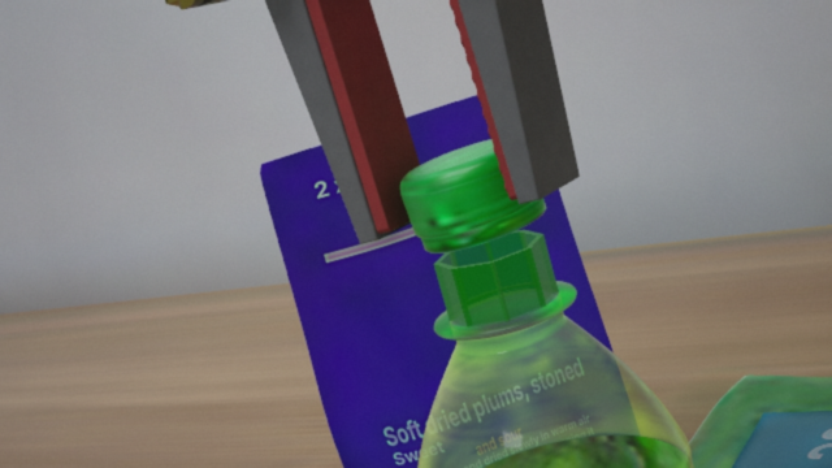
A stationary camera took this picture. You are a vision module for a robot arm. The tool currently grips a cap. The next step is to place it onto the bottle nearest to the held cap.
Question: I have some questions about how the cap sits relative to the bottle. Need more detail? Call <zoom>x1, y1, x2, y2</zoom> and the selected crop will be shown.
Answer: <zoom>370, 110, 580, 320</zoom>
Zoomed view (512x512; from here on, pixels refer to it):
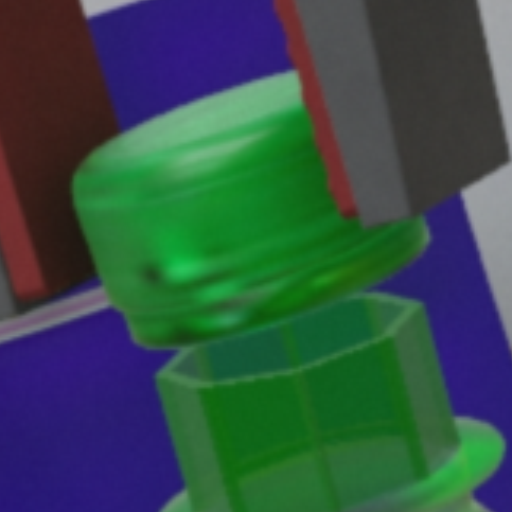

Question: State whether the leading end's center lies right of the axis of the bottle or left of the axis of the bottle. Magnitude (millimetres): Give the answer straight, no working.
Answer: right, 0.6 mm

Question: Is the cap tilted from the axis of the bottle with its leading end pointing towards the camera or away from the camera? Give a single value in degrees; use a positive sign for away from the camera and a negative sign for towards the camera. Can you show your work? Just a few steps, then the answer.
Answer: If it were straight, the cap would be seen about 77° from end-on
It's seen about 79° from end-on
Its top leans 79 - 77 = 2° away from the camera, so its leading end points towards the camera
Answer: -2

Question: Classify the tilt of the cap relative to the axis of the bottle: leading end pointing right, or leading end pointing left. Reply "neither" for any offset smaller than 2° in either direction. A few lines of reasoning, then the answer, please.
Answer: Leading end at (282, 290)
10 mm back along its center line: (245, 186)
If it were straight, that would be at (253, 185)
The difference has a component of 8.0 px left
At about 11.27 px/mm, that's 8.0 / 11.27 = 0.7 mm
Its top leans asin(0.7 / 10) = 4° that way, so its leading end points right
Answer: right

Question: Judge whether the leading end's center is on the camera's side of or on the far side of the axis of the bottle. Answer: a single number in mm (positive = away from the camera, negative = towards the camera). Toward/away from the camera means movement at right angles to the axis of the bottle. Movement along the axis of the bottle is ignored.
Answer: 3.5

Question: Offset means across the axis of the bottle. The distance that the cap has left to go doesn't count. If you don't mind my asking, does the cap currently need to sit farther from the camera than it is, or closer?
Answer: closer

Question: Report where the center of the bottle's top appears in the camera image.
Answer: (288, 339)

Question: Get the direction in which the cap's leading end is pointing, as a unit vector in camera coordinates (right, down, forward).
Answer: [0.33, 0.92, 0.18]

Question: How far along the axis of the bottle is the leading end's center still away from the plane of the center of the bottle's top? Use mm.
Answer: 3.5 mm

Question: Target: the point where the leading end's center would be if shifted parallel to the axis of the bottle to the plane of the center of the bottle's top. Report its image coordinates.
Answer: (292, 328)
